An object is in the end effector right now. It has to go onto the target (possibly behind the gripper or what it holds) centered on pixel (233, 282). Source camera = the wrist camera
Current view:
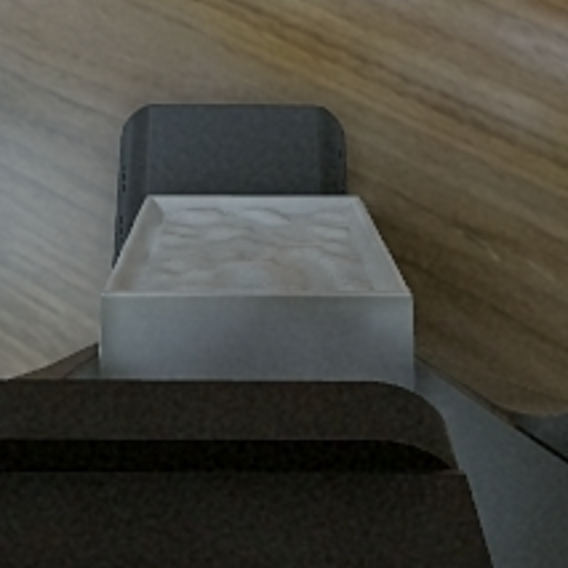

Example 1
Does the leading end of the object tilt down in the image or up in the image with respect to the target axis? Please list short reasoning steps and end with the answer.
Leading end at (252, 306)
20 mm back along its center line: (254, 352)
If it were straight, that would be at (258, 322)
The difference has a component of 30.8 px down in the image
At about 5.33 px/mm, that's 30.8 / 5.33 = 5.8 mm
Its tail end leans asin(5.8 / 20) = 17° that way, so its leading end points up in the image
So: Up

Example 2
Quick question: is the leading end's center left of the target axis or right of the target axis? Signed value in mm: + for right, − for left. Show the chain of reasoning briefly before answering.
Leading end at (252, 306), target at (233, 282)
Gap along the axis ≈ 9.7 mm
Pushed straight on, it lands at (250, 300)
Its miss has a component of 16.8 px right
Scale that way ≈ 3.83 px/mm
Offset = 16.8 / 3.83 = 4.4 mm
So: 4.4

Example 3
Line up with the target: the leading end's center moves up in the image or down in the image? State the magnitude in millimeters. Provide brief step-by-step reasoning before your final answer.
Leading end at (252, 306), target at (233, 282)
Gap along the axis ≈ 9.7 mm
Pushed straight on, it lands at (250, 300)
Its miss has a component of 18.4 px down in the image
Scale that way ≈ 4.34 px/mm
Offset = 18.4 / 4.34 = 4.2 mm
So: Up, 4.2 mm

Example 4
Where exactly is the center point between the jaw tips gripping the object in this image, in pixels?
(249, 353)

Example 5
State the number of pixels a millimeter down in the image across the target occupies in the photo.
4.3
